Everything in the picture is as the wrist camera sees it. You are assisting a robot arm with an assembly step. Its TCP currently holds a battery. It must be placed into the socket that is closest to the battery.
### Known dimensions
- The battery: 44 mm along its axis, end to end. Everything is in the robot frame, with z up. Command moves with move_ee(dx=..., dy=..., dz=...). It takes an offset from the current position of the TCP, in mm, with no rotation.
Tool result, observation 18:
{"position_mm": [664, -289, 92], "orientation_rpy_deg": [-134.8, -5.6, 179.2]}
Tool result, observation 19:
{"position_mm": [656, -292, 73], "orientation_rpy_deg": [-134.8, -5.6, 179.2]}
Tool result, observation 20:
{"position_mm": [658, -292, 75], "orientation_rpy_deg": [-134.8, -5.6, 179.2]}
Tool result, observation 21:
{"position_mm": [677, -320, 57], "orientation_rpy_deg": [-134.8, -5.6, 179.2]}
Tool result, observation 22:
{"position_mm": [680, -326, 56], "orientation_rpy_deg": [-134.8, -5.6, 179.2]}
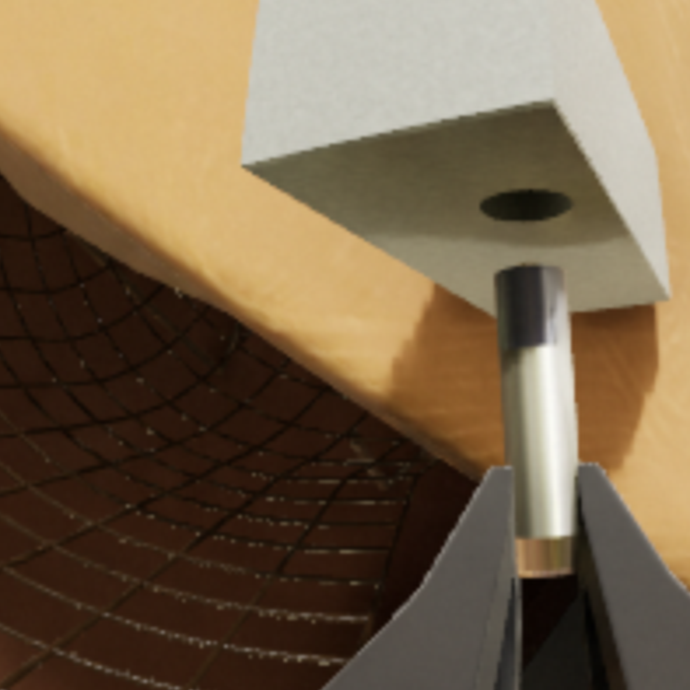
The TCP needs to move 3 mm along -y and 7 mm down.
move_ee(dx=0, dy=-3, dz=-7)
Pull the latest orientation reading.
[-134.8, -5.6, 179.2]
